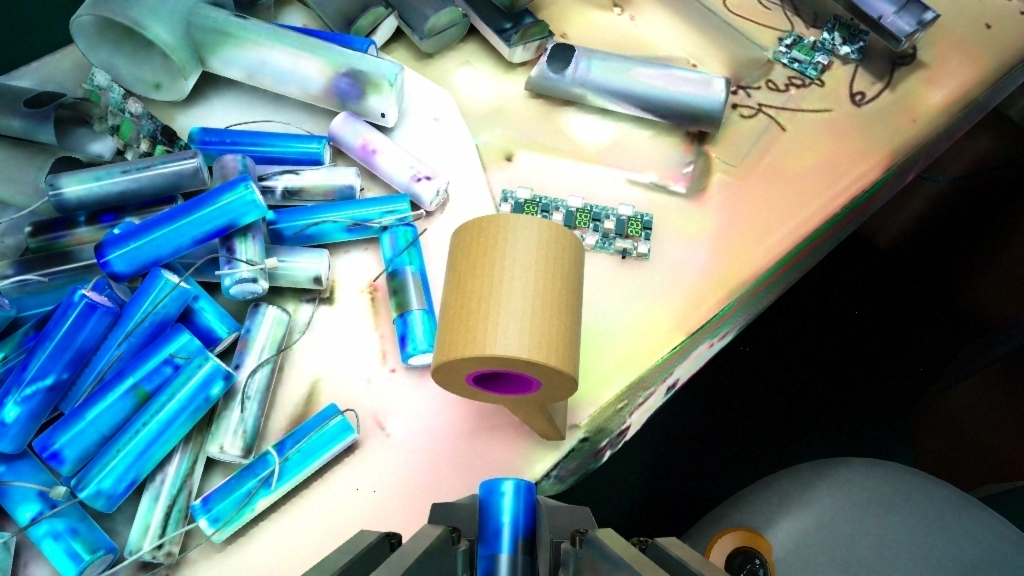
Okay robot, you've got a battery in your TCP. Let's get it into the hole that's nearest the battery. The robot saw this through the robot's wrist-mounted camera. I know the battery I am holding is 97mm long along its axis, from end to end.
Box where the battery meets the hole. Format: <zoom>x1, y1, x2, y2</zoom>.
<zoom>390, 266, 700, 576</zoom>
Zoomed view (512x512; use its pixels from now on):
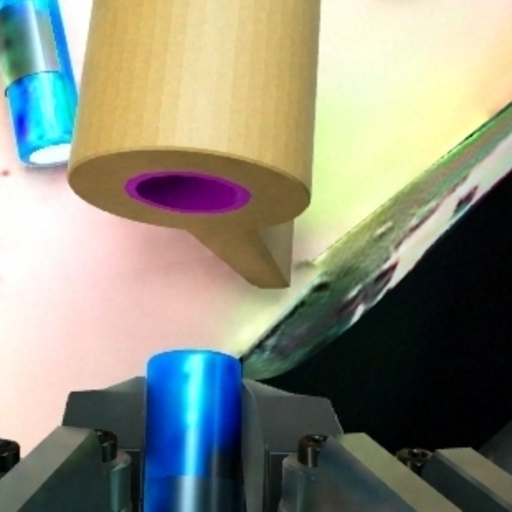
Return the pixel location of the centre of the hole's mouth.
(188, 194)
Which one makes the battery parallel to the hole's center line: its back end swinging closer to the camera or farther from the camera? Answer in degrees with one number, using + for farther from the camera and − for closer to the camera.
+3
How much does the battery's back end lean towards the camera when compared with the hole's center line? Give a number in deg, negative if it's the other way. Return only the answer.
+3
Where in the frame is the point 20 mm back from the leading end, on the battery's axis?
(191, 472)
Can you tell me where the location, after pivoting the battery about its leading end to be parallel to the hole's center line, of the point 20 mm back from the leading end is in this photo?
(183, 472)
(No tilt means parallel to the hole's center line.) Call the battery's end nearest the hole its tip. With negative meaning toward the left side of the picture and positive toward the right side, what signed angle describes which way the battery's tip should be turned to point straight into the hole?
+4°
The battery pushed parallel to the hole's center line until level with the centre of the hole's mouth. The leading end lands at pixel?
(209, 196)
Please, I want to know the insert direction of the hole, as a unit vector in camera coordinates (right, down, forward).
[0.09, -0.89, 0.45]
